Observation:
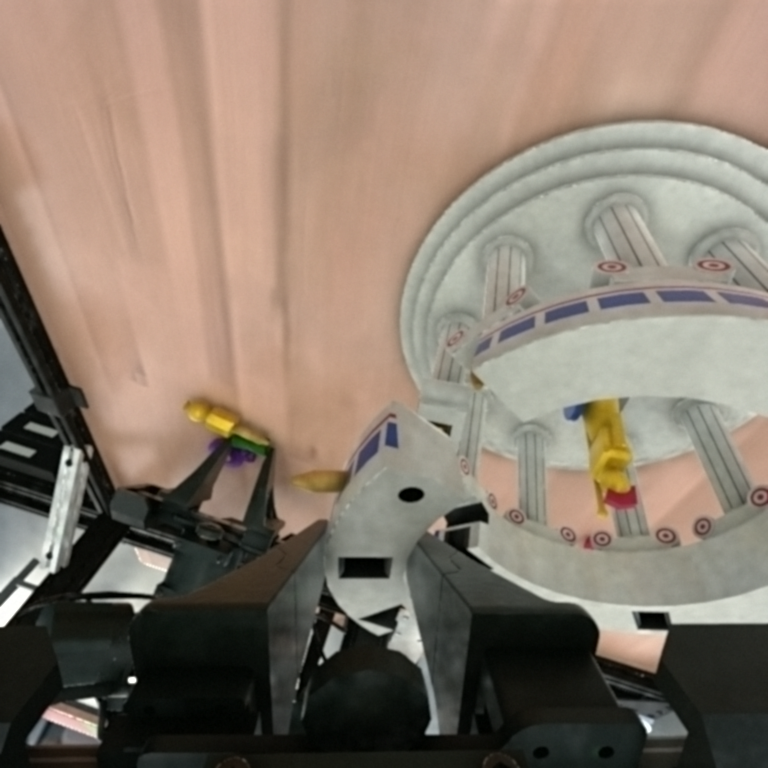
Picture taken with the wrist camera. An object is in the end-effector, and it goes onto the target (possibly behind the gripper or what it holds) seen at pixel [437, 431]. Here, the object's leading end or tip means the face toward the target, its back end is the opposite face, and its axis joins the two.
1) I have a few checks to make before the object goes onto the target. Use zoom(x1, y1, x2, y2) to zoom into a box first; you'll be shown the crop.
zoom(270, 350, 550, 630)
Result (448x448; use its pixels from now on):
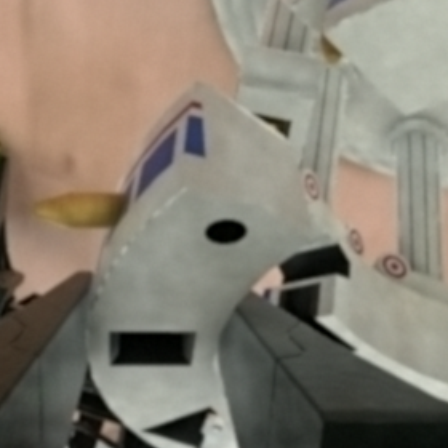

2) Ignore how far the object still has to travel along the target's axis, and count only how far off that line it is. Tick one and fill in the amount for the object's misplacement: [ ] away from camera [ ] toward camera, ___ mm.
Away from camera, 2 mm

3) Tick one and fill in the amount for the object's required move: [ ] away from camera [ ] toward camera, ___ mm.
Toward camera, 2 mm

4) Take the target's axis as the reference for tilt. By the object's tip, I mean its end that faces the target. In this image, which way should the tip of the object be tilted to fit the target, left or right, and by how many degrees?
Right, 15 degrees

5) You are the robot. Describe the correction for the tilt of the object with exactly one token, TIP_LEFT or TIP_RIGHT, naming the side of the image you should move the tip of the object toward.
TIP_RIGHT

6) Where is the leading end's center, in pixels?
(185, 244)

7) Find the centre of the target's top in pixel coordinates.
(268, 131)

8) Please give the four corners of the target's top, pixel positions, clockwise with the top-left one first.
(235, 82), (316, 98), (298, 175), (226, 160)

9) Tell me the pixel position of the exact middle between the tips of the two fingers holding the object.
(154, 285)

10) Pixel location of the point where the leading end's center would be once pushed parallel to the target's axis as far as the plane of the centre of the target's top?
(220, 124)
